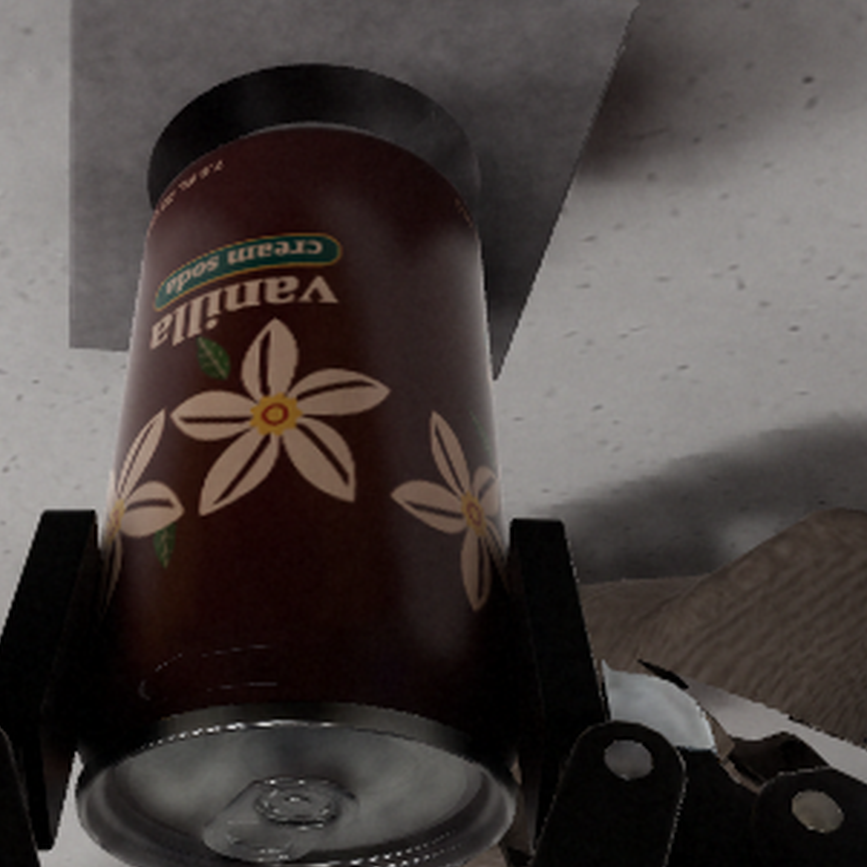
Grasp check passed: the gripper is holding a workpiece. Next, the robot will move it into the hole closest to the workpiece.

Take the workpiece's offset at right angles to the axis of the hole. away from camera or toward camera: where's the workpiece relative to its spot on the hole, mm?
away from camera, 4 mm

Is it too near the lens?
No
